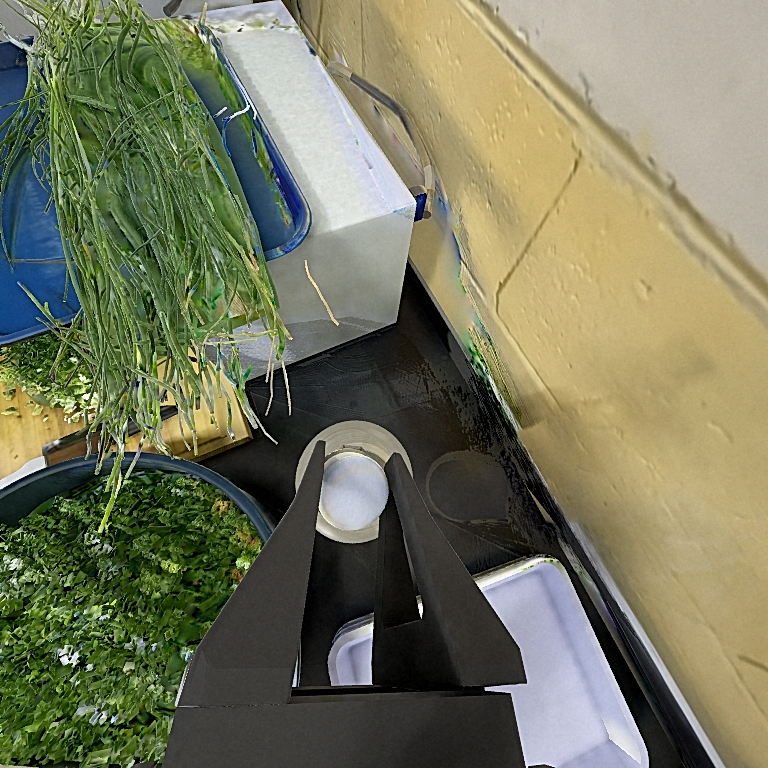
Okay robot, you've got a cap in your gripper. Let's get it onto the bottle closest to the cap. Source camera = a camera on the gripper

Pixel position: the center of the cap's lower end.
(347, 484)
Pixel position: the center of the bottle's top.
(349, 468)
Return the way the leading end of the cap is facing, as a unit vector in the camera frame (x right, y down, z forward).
[-0.27, 0.14, 0.95]
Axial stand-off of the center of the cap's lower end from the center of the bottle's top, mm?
Hard to tell when looking along the axis: about 8 to 26 mm. A look from the side would settle it.
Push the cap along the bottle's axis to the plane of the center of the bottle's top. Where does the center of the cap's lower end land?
(349, 485)
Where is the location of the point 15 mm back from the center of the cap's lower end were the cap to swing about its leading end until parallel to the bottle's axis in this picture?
(345, 483)
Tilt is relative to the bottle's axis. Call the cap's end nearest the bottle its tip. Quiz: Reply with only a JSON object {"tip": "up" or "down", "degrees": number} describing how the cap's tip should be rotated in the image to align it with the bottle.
{"tip": "down", "degrees": 11}
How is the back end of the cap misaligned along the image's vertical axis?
Tilted down
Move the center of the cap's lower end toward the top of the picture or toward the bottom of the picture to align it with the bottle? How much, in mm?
up, 8.6 mm
